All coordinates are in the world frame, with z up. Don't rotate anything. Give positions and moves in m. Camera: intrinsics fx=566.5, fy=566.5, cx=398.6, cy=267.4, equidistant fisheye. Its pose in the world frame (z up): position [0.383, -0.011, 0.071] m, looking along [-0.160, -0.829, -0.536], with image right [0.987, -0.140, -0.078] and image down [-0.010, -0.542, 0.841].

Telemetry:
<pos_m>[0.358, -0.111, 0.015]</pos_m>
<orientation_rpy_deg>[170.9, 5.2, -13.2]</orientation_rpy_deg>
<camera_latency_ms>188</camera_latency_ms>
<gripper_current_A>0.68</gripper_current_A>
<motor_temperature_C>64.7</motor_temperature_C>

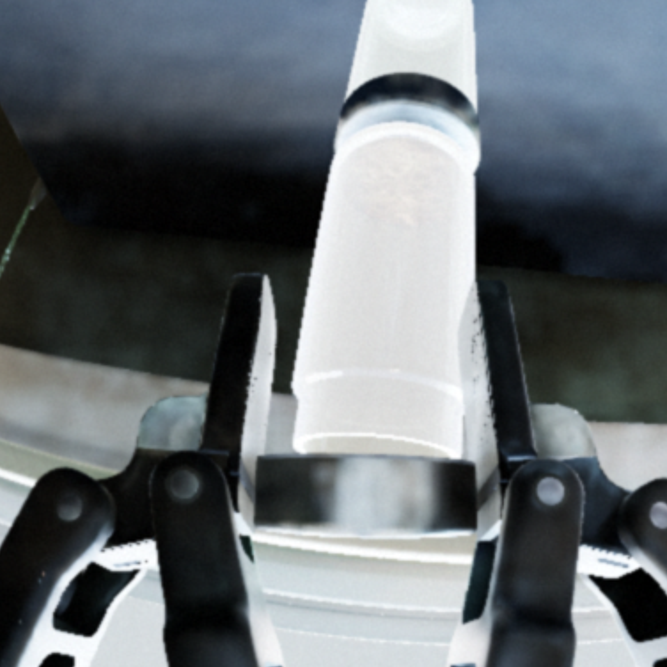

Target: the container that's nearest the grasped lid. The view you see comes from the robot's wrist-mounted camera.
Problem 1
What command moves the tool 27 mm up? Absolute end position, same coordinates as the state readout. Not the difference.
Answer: [0.358, -0.111, 0.042]
